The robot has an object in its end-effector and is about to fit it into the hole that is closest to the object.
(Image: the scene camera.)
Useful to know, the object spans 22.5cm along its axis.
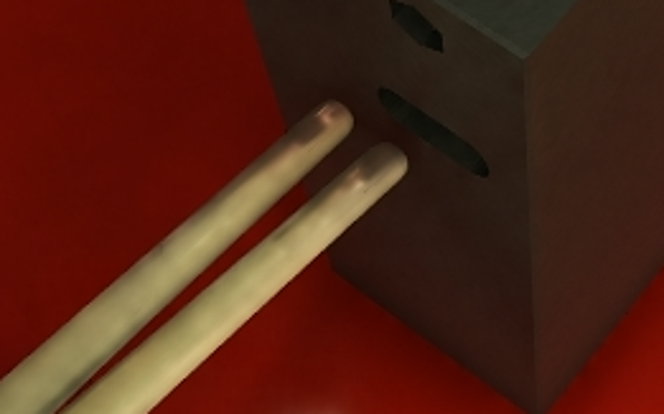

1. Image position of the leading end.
(370, 131)

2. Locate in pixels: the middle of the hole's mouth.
(432, 132)

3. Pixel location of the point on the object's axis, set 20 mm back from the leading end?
(215, 271)

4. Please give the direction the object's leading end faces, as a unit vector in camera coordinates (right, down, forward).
[0.67, -0.64, 0.39]

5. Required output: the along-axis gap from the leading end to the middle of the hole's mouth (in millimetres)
3 mm

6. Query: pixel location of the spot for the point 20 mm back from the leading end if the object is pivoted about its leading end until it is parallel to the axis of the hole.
(228, 292)

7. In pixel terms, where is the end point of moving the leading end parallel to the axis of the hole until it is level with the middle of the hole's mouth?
(391, 108)

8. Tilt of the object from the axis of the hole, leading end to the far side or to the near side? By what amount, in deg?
Far side, 7°

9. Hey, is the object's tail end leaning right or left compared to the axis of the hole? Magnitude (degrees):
Left, 6°

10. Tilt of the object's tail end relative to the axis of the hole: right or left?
Left

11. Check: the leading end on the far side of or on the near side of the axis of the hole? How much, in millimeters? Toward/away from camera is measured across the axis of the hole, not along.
Far side, 3 mm

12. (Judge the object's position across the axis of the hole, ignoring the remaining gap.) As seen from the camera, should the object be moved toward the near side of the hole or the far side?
near

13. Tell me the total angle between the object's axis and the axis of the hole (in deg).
9°
